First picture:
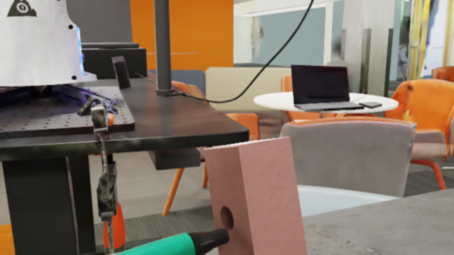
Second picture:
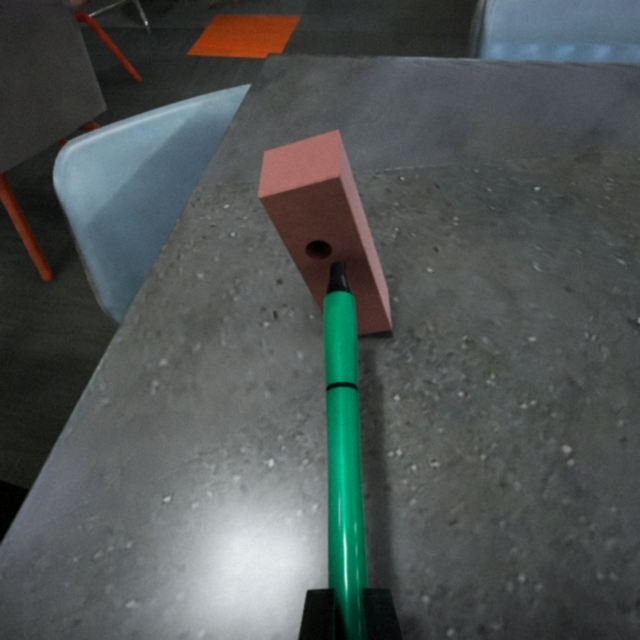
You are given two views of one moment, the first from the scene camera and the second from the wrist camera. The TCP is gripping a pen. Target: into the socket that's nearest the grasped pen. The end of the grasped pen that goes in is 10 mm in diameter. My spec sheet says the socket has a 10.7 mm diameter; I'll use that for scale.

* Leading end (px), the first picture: (225, 235)
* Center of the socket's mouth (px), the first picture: (226, 218)
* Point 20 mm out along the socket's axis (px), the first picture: (185, 229)
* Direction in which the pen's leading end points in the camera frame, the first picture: [0.83, -0.13, 0.54]
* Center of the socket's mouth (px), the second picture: (318, 250)
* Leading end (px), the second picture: (338, 265)
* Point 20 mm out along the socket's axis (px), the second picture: (317, 289)
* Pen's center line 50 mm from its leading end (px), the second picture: (341, 380)
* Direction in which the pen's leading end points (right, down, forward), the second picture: [0.00, -0.83, 0.56]
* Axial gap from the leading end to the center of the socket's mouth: 5.4 mm
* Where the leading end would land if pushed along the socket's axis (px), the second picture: (337, 255)
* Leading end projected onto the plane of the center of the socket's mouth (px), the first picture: (236, 232)
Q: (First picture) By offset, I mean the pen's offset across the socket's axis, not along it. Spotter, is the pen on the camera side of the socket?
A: Yes
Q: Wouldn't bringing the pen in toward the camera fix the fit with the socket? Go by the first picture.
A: No
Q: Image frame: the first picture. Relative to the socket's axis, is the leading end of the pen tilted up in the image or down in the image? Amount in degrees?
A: Up, 1°
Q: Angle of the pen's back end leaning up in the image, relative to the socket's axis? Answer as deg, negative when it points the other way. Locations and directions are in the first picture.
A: -1
